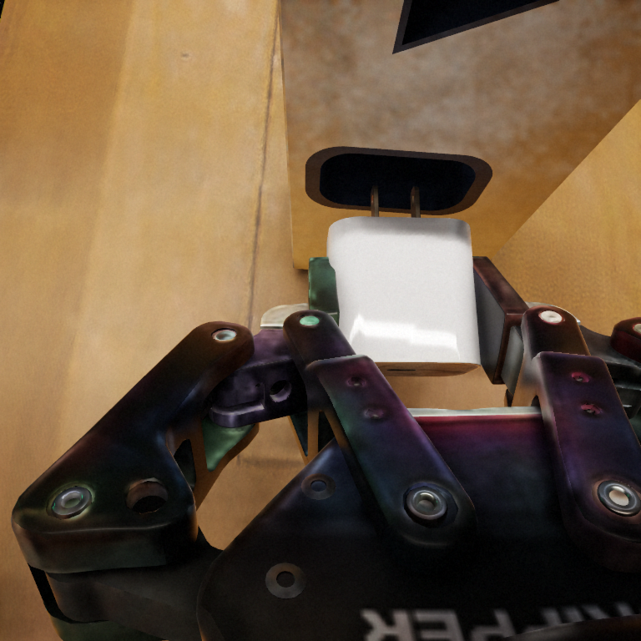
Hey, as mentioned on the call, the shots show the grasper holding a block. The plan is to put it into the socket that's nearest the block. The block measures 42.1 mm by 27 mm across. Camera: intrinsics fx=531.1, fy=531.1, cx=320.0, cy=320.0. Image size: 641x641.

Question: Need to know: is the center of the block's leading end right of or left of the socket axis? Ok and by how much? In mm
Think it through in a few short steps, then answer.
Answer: Leading end at x=394, y=188, socket at x=394, y=184
Gap along the axis ≈ 1.0 mm
Pushed straight in, it lands at x=394, y=185
Its miss has a component of 0.1 px right
Scale that way ≈ 3.21 px/mm
Offset = 0.1 / 3.21 = 0.0 mm
Answer: 0.0 mm

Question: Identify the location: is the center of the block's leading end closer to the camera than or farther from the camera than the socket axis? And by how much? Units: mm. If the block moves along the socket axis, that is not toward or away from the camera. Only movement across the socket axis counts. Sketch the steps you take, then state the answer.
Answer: Leading end at x=394, y=188, socket at x=394, y=184
Gap along the axis ≈ 1.0 mm
Pushed straight in, it lands at x=394, y=185
Its miss has a component of 0.6 px farther from the camera
Scale that way ≈ 1.61 px/mm
Offset = 0.6 / 1.61 = 0.4 mm
Answer: 0.4 mm farther

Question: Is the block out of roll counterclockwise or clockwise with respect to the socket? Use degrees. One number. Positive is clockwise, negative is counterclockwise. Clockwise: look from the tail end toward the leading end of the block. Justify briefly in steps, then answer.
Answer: Across its leading end, its midline runs from x=371, y=187 to x=416, y=188
Matched to the socket, that would run from x=371, y=188 to x=416, y=188
So it's rolled about 1° clockwise
Answer: +1

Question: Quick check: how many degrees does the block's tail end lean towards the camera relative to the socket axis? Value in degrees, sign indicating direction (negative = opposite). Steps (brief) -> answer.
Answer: If it were straight, the block would be seen about 61° from end-on
It's seen about 62° from end-on
Its tail end leans 62 - 61 = 1° farther from the camera, so its leading end points closer to the camera
Answer: -1

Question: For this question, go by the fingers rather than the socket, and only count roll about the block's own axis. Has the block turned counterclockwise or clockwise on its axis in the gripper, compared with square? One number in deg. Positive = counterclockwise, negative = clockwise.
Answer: -1
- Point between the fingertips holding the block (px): x=393, y=283
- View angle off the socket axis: 61 degrees
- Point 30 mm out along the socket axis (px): x=391, y=274
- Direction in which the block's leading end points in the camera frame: [0.00, -0.97, 0.24]
